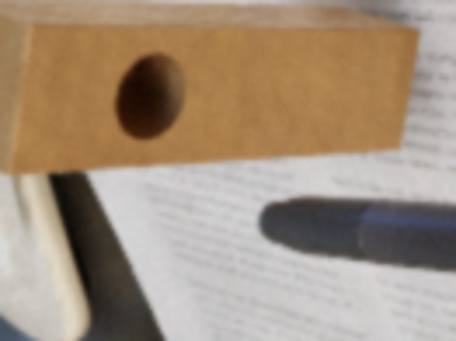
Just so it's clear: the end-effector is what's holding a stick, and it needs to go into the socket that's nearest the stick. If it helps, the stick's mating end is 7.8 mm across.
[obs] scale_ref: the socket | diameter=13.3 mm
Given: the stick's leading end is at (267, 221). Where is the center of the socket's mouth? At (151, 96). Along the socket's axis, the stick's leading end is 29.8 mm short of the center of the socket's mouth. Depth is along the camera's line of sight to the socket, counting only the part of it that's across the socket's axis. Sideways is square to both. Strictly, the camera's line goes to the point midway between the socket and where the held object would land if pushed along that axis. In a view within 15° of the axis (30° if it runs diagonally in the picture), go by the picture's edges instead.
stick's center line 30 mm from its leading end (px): (429, 235)
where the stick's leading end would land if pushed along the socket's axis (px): (132, 161)

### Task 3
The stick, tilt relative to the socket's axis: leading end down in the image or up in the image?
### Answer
down

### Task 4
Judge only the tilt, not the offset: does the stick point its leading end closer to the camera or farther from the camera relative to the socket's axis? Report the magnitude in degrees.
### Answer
farther, 7°

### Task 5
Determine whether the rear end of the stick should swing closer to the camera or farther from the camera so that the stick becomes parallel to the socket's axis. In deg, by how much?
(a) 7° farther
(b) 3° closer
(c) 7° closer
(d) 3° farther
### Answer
a
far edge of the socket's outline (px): (181, 110)
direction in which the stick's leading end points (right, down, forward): [-0.68, 0.05, 0.73]
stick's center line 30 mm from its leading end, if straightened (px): (431, 293)

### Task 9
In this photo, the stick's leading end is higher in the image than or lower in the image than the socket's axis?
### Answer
lower

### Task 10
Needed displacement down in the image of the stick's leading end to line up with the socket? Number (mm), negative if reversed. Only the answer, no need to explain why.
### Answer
-10
